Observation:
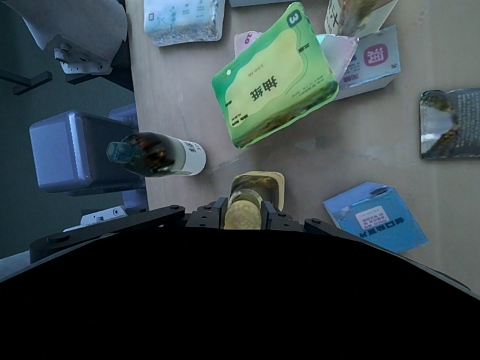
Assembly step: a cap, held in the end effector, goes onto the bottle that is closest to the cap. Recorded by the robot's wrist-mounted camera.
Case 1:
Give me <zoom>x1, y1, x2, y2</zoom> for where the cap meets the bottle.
<zoom>210, 170, 310, 270</zoom>
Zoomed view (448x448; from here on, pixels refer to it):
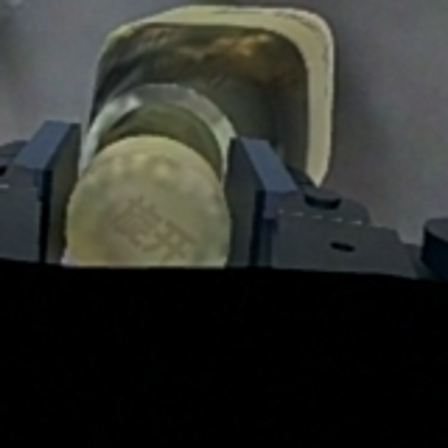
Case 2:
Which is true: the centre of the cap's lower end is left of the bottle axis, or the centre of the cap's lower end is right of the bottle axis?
right
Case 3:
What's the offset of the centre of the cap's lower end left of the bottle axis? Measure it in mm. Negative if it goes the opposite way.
-2.1
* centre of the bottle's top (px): (145, 178)
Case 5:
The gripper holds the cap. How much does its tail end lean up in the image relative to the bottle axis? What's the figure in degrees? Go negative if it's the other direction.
-3
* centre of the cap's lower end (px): (148, 207)
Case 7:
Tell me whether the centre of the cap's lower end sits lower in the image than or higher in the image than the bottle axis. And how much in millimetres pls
4.4 mm lower
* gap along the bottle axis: 4.8 mm
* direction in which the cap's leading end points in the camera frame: [0.06, -0.12, 0.99]
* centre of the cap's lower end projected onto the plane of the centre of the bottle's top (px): (154, 200)
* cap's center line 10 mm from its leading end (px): (145, 225)
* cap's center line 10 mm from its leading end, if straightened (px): (132, 222)
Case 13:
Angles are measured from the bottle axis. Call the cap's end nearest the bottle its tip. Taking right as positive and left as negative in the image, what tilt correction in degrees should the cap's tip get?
14°
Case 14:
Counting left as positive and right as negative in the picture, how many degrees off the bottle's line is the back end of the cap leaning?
-14°
